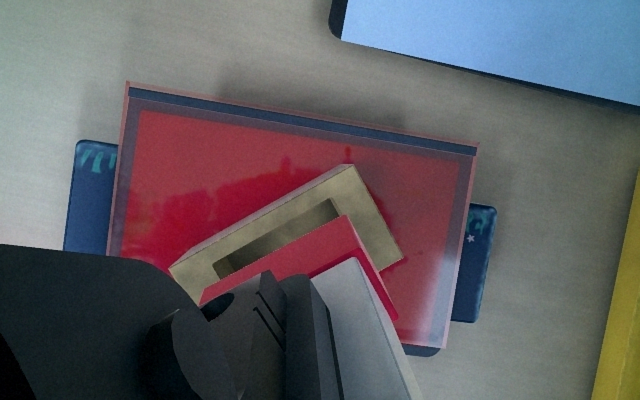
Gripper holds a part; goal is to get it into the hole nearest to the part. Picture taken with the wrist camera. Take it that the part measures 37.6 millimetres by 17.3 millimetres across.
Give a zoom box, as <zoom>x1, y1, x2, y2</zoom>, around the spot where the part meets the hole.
<zoom>110, 130, 370, 390</zoom>
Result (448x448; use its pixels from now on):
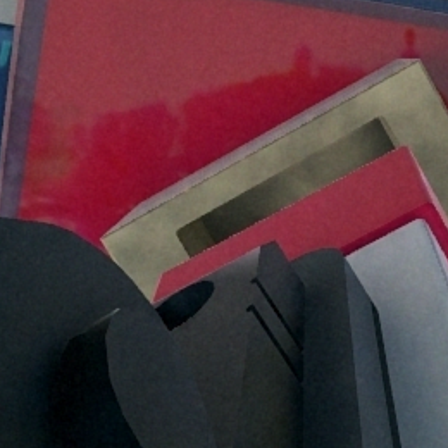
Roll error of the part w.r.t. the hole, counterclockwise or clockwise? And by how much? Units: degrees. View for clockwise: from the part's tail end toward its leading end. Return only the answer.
0°
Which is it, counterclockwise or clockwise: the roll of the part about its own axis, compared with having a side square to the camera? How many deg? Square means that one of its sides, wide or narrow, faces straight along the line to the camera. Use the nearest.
27° counterclockwise
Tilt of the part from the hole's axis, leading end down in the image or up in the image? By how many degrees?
12° up
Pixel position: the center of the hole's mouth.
[307, 222]
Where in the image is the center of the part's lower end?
[312, 259]
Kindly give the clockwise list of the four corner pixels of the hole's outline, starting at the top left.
[174, 231], [382, 113], [437, 212], [232, 329]
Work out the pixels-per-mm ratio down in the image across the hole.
5.9
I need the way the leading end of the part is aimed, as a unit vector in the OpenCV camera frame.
[-0.08, -0.28, 0.96]
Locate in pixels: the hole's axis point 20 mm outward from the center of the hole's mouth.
[307, 250]
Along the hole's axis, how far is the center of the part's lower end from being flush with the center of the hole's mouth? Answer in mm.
Hard to tell when looking along the axis: roughly 21 to 35 mm. A side view would help.
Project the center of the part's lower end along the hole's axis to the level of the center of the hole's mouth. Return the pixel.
[311, 222]
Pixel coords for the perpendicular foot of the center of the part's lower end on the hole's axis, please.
[307, 259]
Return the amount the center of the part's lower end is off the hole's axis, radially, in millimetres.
0.7
